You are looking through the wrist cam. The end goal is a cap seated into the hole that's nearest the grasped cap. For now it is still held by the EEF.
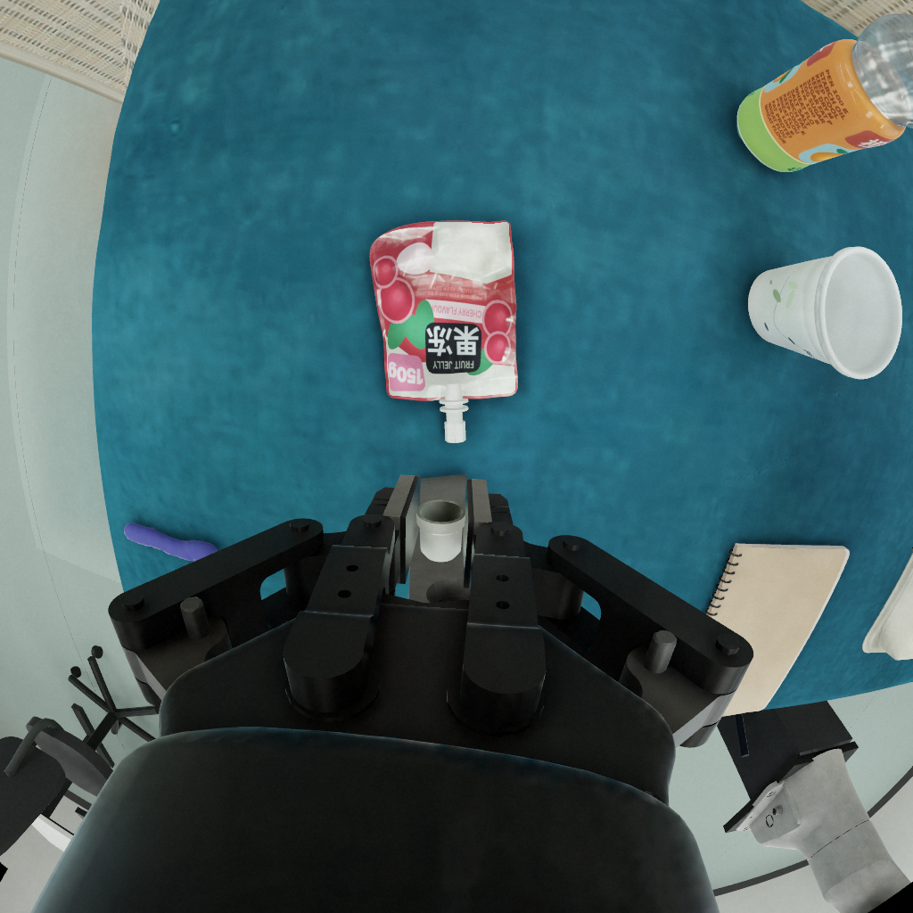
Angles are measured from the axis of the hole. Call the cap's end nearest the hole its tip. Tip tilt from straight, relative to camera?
4° away from the camera.

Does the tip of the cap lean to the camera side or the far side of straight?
It leans to the far side, by 4°.

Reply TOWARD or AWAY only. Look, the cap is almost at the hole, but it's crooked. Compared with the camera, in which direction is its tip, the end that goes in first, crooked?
AWAY

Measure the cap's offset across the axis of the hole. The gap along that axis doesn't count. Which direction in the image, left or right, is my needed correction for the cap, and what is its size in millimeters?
Right, 2.5 mm

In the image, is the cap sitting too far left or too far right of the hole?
Left

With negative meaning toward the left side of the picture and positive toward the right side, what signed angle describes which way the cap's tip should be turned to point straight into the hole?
+6°

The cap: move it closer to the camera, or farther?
Farther

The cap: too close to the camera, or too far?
Too close
